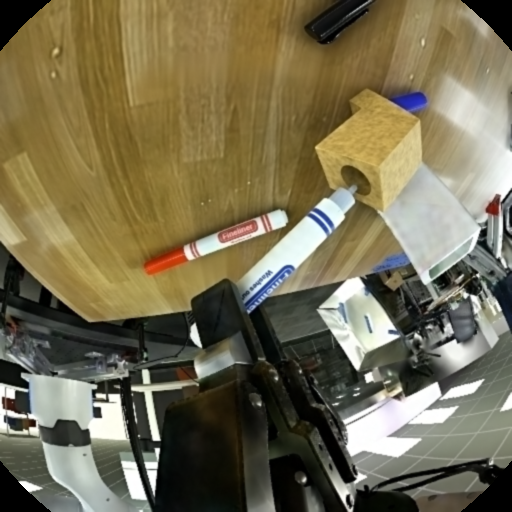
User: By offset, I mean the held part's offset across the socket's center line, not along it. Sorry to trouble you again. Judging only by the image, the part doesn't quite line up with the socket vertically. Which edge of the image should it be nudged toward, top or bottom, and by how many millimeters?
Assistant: Top, 2.0 mm
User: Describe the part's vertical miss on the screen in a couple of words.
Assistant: Too far down
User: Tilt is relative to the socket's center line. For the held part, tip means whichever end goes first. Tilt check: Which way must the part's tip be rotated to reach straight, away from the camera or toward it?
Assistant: The tip must be rotated 4° away from the camera.
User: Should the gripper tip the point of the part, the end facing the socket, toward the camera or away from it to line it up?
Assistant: Away from it
